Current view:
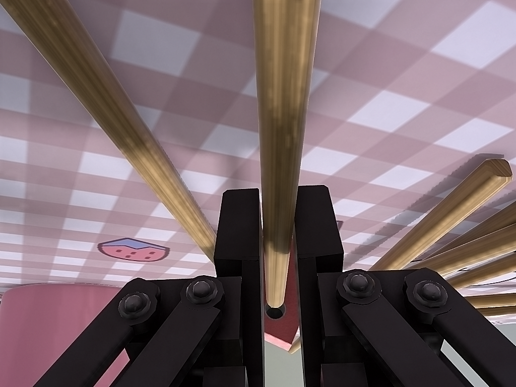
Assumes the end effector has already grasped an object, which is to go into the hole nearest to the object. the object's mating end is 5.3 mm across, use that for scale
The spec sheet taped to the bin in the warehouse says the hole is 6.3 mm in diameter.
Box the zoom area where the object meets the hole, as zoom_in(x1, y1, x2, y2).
zoom_in(220, 250, 320, 350)
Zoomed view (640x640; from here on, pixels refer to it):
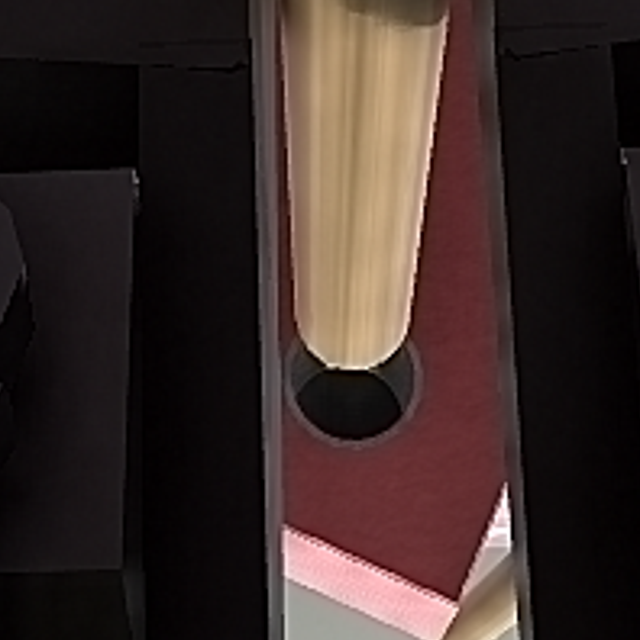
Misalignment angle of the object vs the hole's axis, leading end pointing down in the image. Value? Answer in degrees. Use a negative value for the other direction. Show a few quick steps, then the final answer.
Leading end at [352, 321]
30 mm back along its center line: [360, 108]
If it were straight, that would be at [371, 172]
The difference has a component of 65.2 px up in the image
At about 26.44 px/mm, that's 65.2 / 26.44 = 2.5 mm
Its tail end leans asin(2.5 / 30) = 5° that way, so its leading end points down in the image
Final answer: 5
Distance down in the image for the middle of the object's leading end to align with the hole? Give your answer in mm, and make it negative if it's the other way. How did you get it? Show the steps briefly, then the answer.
Leading end at [352, 321], hole at [352, 377]
Gap along the axis ≈ 17.2 mm
Pushed straight in, it lands at [344, 383]
Its miss has a component of 6.2 px down in the image
Scale that way ≈ 19.71 px/mm
Offset = 6.2 / 19.71 = 0.3 mm
Final answer: -0.3
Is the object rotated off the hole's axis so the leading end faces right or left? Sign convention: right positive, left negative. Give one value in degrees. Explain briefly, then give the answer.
Leading end at [352, 321]
30 mm back along its center line: [360, 108]
If it were straight, that would be at [371, 172]
The difference has a component of 9.3 px left
At about 26.98 px/mm, that's 9.3 / 26.98 = 0.3 mm
Its tail end leans asin(0.3 / 30) = 1° that way, so its leading end points right
Final answer: 1
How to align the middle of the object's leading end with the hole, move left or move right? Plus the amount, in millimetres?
0.4 mm right
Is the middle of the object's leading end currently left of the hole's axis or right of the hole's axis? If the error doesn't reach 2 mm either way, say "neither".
neither
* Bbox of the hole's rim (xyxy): [290, 314, 415, 440]
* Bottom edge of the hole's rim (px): [353, 440]
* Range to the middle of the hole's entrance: 16.0 cm
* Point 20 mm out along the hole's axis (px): [363, 303]
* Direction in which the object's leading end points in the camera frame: [0.02, 0.47, 0.88]
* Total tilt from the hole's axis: 5°
